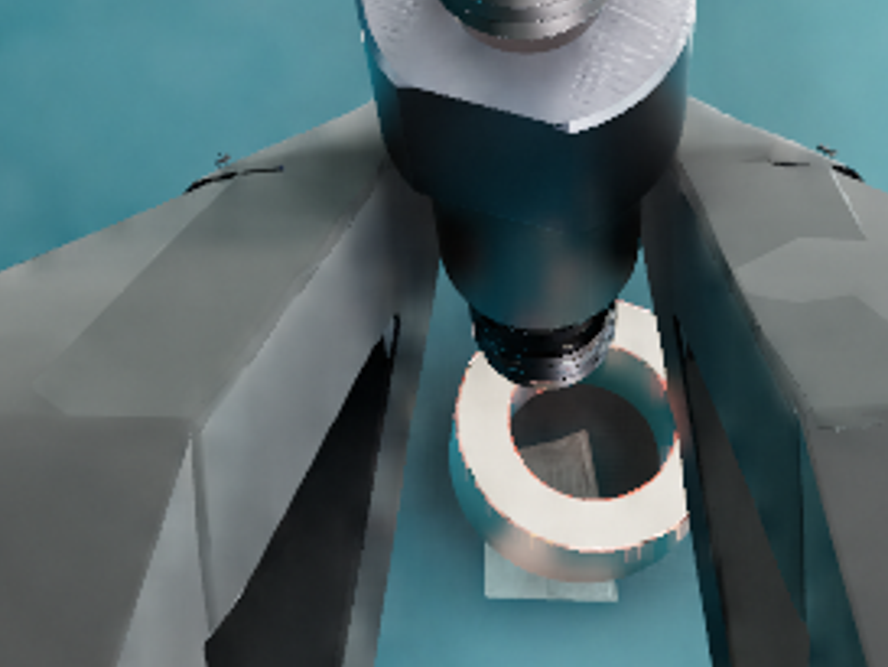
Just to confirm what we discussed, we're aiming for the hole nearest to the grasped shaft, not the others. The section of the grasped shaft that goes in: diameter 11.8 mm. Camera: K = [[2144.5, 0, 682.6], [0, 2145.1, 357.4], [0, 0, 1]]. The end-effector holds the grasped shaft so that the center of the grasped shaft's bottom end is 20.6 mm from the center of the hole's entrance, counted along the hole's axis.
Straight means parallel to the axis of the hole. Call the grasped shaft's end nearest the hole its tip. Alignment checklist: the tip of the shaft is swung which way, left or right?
right
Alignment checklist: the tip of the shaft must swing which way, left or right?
left
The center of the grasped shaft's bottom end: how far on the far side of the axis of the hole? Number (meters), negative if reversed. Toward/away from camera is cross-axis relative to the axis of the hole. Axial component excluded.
-0.0021
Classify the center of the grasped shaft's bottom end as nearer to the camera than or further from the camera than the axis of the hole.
nearer
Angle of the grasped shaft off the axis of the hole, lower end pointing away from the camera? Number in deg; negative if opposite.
+4.1
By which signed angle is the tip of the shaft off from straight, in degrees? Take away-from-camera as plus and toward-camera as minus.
+4.1°
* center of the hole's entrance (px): x=593, y=420
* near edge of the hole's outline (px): x=571, y=496
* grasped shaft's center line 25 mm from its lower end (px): x=539, y=202
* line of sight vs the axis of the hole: 22.5 degrees
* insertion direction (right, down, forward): [-0.16, 0.39, 0.91]
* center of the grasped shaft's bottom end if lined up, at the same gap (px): x=623, y=330
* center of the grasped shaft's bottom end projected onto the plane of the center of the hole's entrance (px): x=522, y=421
